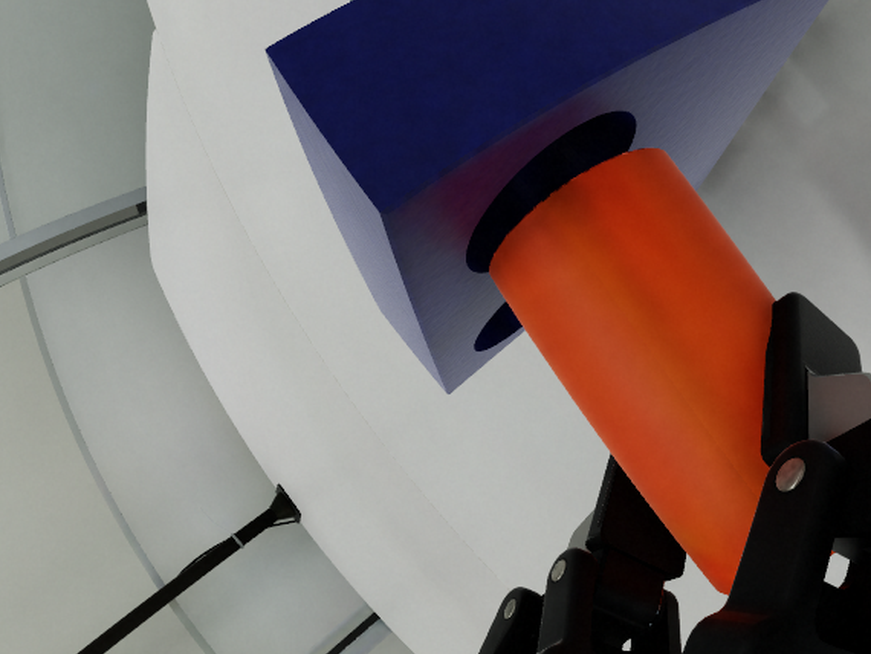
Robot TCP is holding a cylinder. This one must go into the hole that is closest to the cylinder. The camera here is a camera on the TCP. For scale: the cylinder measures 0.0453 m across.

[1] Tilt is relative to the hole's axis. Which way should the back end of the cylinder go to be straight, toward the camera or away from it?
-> Away from the camera, by 2°.

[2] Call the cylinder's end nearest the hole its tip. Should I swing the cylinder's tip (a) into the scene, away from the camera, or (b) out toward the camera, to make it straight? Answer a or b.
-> b

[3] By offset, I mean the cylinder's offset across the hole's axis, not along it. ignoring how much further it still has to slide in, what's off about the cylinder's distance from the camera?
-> it's too far

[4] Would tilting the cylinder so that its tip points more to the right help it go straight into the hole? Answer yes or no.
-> no

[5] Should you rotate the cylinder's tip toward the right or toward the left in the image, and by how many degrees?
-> Toward the left, 8°

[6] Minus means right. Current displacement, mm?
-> -0.9 mm

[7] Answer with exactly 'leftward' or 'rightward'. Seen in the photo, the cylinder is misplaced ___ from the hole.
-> rightward

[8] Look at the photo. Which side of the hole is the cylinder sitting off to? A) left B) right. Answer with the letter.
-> B
